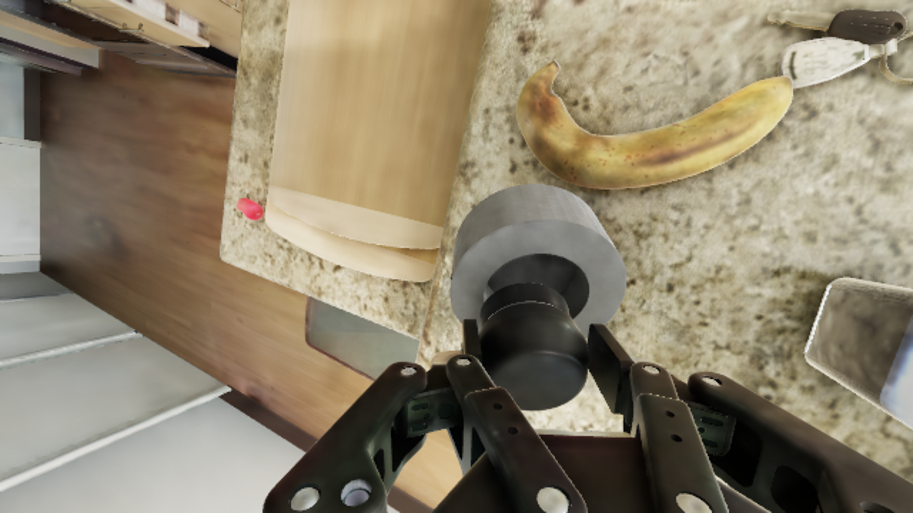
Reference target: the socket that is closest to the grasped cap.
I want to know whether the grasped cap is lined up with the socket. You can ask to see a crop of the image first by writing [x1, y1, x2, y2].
[420, 210, 640, 430]
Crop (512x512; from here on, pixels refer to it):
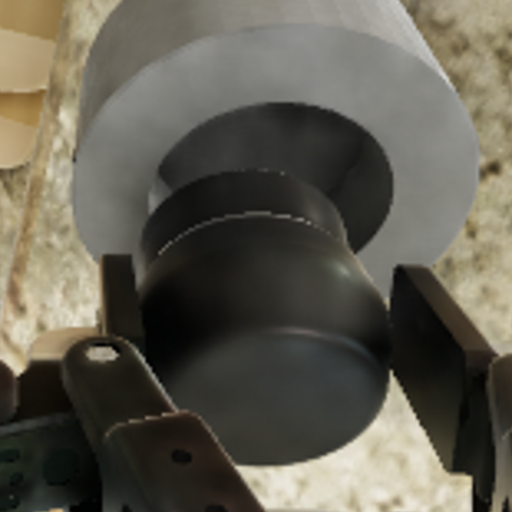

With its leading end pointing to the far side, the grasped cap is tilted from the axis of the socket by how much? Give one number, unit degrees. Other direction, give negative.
+1

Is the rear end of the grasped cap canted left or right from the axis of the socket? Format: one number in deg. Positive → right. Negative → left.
+1

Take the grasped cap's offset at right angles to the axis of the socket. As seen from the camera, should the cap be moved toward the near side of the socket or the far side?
near

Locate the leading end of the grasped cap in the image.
[240, 249]

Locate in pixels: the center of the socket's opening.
[269, 201]

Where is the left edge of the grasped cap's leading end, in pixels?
[141, 264]

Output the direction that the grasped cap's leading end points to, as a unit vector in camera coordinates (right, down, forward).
[0.04, -0.55, 0.84]

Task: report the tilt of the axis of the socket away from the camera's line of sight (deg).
42°

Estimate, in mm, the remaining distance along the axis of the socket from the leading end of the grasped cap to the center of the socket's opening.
8.8 mm

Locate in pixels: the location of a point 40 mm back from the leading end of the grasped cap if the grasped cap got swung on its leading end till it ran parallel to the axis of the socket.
[264, 397]

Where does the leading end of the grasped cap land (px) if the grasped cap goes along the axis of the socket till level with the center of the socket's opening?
[236, 223]
